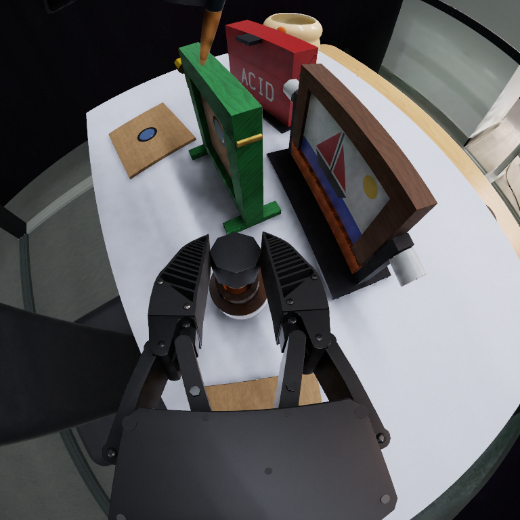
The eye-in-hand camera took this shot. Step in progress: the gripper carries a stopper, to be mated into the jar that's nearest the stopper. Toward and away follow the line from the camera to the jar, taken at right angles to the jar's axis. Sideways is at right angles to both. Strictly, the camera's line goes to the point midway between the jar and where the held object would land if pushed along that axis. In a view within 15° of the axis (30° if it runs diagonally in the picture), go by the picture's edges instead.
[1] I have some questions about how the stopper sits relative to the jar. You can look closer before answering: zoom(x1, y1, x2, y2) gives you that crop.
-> zoom(170, 230, 270, 330)
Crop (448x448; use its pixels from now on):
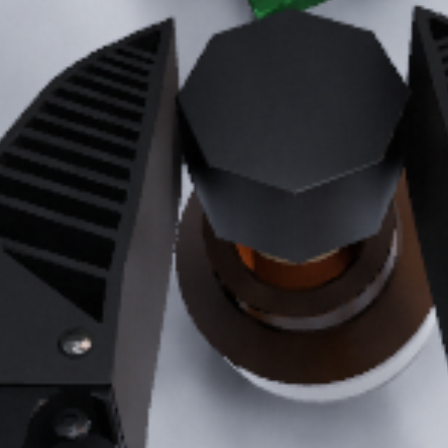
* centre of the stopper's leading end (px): [297, 211]
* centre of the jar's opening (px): [297, 221]
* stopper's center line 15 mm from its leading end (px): [295, 154]
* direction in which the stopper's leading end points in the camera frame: [-0.06, 0.60, 0.80]
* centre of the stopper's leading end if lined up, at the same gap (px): [284, 187]
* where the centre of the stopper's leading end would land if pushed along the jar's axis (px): [309, 242]
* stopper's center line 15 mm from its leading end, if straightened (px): [286, 182]

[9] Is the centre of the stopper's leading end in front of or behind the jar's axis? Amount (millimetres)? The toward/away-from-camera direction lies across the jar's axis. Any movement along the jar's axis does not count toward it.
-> 4 mm in front

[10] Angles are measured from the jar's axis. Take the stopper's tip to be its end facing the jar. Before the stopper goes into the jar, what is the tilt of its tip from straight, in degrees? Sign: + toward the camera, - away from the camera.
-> +14°

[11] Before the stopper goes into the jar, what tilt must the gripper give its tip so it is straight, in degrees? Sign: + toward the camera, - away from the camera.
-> -14°

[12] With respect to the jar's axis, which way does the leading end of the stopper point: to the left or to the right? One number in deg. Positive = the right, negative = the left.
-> -10

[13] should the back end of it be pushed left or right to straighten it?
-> left
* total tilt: 18°
